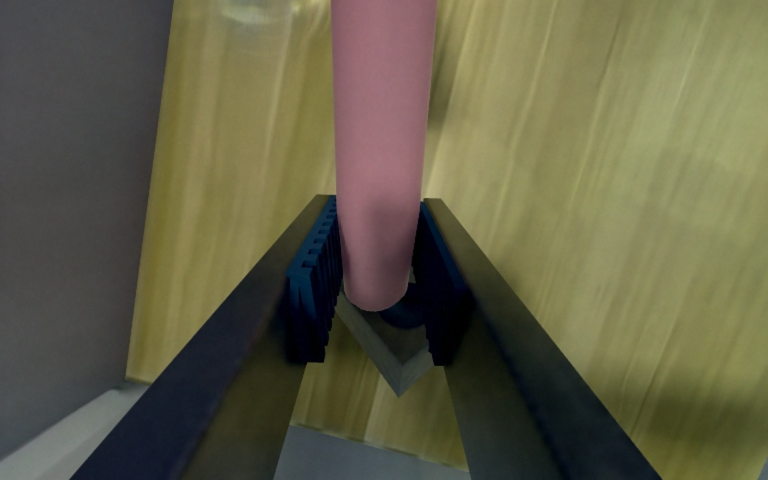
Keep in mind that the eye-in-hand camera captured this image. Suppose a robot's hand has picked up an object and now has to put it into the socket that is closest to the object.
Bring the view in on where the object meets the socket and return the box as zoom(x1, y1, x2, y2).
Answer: zoom(210, 20, 630, 440)
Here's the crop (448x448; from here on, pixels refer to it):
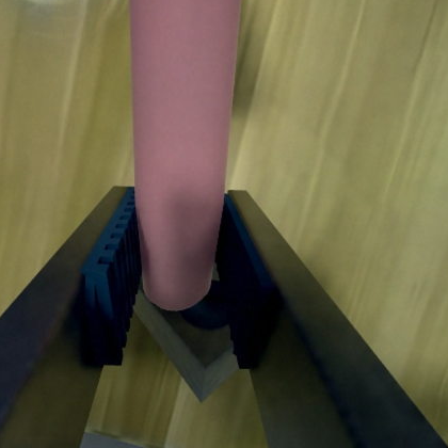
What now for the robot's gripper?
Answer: Shift the object 12.4 mm right and 5.6 mm away from the camera. Then guide it straight in.
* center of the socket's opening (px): (209, 302)
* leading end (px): (177, 289)
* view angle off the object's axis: 41°
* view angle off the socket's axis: 39°
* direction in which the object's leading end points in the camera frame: [-0.03, 0.81, 0.58]
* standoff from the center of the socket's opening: 12.7 mm
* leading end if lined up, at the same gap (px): (212, 279)
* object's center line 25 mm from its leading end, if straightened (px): (176, 231)
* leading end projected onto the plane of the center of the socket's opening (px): (177, 311)
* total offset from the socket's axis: 13.6 mm
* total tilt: 1°
